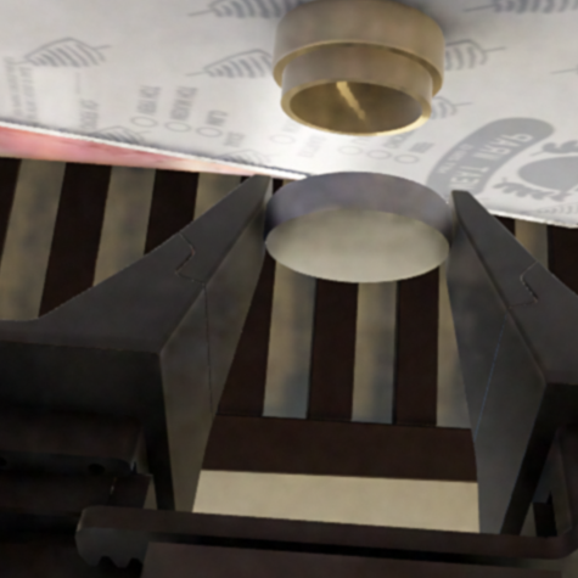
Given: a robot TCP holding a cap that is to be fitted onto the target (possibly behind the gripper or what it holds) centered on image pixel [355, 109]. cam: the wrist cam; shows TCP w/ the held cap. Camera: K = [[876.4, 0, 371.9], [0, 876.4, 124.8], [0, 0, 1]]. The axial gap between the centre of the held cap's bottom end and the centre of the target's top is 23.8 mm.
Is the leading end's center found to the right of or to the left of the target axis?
right
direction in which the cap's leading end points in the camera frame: [0.03, -0.86, 0.51]
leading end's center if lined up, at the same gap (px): (350, 212)
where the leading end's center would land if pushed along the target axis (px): (364, 110)
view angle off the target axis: 67.6°
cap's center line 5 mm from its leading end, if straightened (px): (357, 236)

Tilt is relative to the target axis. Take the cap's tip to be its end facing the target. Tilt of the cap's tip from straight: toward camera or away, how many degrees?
Away, 9.4°
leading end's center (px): (358, 213)
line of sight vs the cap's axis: 64.9°
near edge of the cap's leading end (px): (361, 170)
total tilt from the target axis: 9.4°
